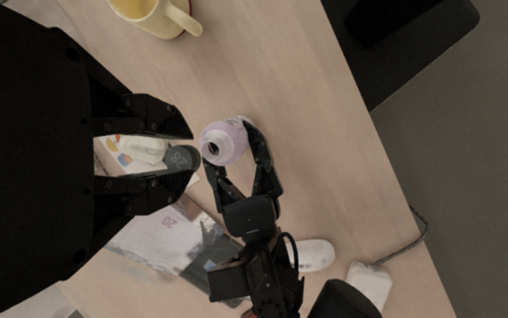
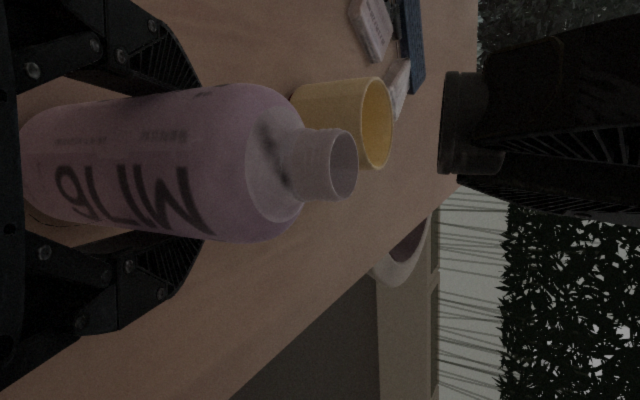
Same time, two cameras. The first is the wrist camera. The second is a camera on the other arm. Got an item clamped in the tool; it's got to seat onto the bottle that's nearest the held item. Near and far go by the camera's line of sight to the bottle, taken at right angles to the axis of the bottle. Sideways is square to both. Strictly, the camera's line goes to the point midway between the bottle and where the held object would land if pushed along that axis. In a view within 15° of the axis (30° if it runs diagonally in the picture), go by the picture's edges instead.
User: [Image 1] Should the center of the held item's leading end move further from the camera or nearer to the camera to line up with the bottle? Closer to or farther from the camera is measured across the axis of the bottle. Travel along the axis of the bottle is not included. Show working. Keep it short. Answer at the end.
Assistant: Image 1: leading end at [187, 159], bottle at [210, 151]
Image 2: leading end at [441, 124], bottle at [344, 165]
Let g be the gap along the axis, d the offset away from image 1's camera, and s the offset downward in image 1
s ≈ -5.2 mm
In image 1 it looks 24.3 mm out along the axis: 0.43 g + 0.9 d + 0.02 s = 24.3
In image 2 it looks 29.2 mm out along the axis: 0.9 g - 0.07 d - 0.43 s = 29.2
Solving: g = 30.9 mm, d = 12.3 mm
Answer: Nearer

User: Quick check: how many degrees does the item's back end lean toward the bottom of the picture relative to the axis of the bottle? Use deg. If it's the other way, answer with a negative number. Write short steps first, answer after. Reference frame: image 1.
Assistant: Leading end at [187, 159]
10 mm back along its center line: [182, 160]
If it were straight, that would be at [183, 162]
The difference has a component of 2.4 px toward the top of the picture
At about 1.03 px/mm, that's 2.4 / 1.03 = 2.3 mm
Its back end leans asin(2.3 / 10) = 13° that way, so its leading end points toward the bottom of the picture
Answer: -13
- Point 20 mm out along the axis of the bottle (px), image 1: [203, 155]
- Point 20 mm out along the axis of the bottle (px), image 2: [401, 166]
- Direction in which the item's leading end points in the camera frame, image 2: [-0.96, -0.08, 0.26]
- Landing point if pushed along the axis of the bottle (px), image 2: [349, 127]
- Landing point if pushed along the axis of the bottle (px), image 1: [200, 152]

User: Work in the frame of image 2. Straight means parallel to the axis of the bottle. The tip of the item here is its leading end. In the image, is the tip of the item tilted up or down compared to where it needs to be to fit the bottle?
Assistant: up
